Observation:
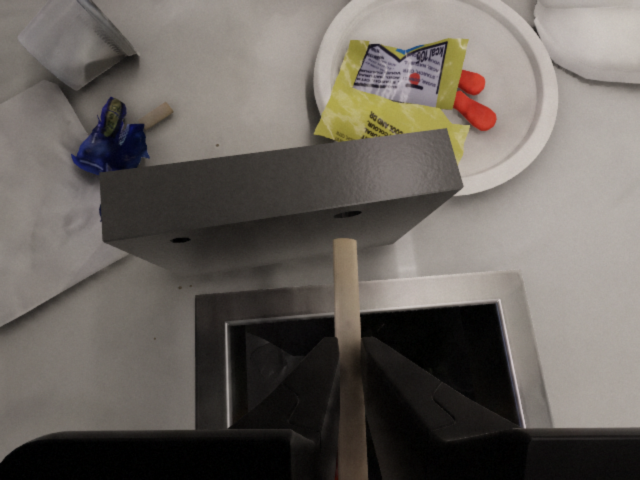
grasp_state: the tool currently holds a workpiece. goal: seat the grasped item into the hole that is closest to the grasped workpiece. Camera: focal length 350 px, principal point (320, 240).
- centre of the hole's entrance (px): (347, 214)
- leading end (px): (344, 240)
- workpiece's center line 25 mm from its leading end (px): (347, 313)
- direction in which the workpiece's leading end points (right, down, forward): [-0.01, -0.93, 0.36]
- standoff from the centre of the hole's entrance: 10 mm
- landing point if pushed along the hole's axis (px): (338, 213)
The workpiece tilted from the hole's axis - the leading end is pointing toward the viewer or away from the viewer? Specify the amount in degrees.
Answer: 10° away
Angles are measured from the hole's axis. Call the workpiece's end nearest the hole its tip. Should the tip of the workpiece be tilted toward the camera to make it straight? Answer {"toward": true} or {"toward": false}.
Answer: {"toward": true}
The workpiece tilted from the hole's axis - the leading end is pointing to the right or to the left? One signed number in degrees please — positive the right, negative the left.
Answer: 9
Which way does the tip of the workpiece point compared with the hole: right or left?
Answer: Right
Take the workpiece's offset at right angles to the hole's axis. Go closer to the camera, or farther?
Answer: Farther.
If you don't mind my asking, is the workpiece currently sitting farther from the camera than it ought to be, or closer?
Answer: closer
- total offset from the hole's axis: 5 mm
